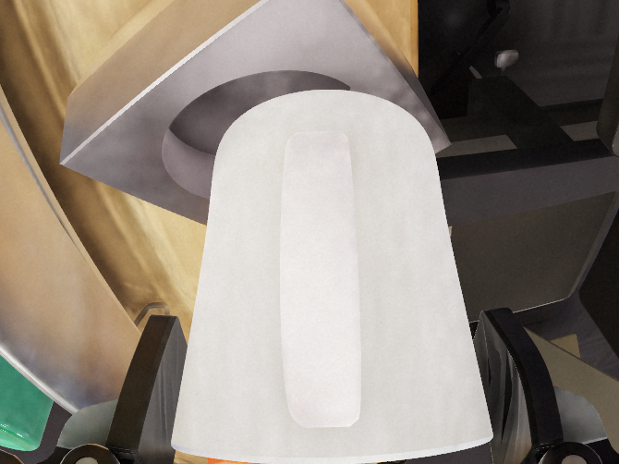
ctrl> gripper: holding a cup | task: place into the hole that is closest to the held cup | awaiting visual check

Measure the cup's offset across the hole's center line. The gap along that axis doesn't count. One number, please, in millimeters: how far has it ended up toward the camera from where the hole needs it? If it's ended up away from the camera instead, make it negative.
+1.7 mm

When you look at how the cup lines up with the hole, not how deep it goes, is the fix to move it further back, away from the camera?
Yes

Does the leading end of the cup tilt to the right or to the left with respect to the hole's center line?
right

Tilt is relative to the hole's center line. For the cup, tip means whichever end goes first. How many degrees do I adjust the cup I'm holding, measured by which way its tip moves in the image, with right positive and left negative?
-12.9°

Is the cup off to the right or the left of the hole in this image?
The right

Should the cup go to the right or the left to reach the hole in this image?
The left

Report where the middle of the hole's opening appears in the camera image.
(268, 148)

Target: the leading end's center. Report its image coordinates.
(324, 155)

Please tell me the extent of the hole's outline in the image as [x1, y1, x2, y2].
[162, 70, 370, 203]

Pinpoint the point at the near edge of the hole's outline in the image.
(243, 76)

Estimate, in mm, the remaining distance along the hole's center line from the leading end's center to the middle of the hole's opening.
9.3 mm

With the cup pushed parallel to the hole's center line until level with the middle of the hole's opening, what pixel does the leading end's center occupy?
(317, 131)

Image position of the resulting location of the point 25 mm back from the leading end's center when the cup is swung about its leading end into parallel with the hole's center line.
(347, 228)
